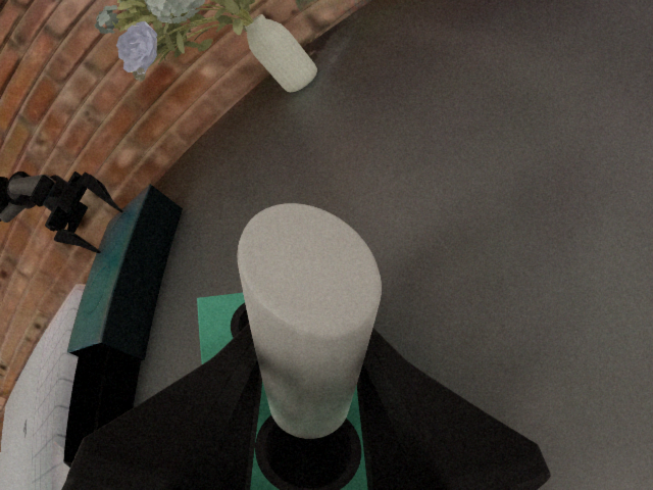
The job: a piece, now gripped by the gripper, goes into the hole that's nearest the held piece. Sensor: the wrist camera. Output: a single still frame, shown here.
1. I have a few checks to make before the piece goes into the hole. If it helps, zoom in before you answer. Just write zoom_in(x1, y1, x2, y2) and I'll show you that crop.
zoom_in(140, 90, 540, 490)
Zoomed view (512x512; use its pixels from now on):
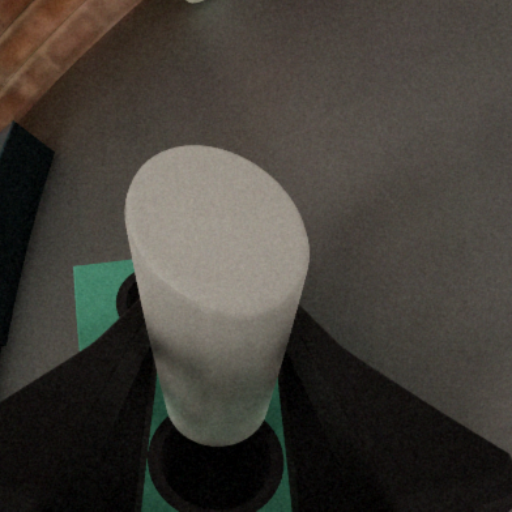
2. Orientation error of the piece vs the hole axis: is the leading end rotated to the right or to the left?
right
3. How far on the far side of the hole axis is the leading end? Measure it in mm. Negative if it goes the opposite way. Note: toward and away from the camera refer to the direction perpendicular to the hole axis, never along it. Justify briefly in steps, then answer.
Leading end at (217, 400), hole at (216, 458)
Gap along the axis ≈ 3.3 mm
Pushed straight in, it lands at (216, 404)
Its miss has a component of 53.4 px further from the camera
Scale that way ≈ 2.69 px/mm
Offset = 53.4 / 2.69 = 19.9 mm
So: +19.9
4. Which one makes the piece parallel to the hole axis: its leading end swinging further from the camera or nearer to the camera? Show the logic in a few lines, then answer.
If it were straight, the piece would be seen about 26° from end-on
It's seen about 22° from end-on
Its back end leans 26 - 22 = 4° nearer to the camera, so its leading end points further from the camera
So: nearer
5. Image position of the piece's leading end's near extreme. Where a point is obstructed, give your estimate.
(208, 446)
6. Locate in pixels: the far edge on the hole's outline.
(224, 411)
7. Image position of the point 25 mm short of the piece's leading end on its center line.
(217, 368)
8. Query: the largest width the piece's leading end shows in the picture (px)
101 px
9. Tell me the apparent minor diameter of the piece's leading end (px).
90 px
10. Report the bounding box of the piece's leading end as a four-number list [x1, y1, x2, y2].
[166, 357, 267, 447]
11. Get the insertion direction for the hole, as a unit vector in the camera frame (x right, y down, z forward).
[-0.11, 0.80, 0.59]
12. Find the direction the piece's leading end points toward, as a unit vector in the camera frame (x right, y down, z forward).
[-0.05, 0.76, 0.65]
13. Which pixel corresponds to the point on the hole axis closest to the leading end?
(217, 455)
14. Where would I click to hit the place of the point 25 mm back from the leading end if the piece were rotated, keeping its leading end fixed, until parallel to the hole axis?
(223, 363)
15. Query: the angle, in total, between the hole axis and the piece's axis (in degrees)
5 degrees
